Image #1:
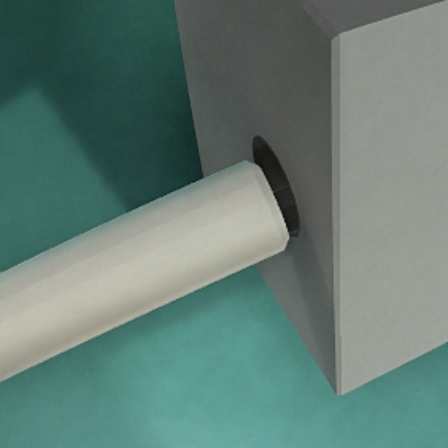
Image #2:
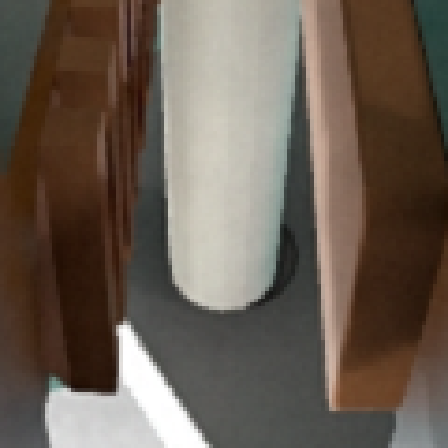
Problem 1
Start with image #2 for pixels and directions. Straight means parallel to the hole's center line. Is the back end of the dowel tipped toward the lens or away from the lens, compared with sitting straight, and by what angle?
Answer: Away from the lens, 9°

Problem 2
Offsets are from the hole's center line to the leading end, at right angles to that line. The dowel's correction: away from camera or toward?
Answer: Away from the camera.

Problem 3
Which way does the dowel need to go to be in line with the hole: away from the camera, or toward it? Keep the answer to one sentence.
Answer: It needs to go away from the camera.

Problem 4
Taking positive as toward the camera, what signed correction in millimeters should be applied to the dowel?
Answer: -2 mm

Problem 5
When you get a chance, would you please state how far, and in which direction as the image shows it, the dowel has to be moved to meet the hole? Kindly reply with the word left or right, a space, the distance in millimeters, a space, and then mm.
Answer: right 2 mm

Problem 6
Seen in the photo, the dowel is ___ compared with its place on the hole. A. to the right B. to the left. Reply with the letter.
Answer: B
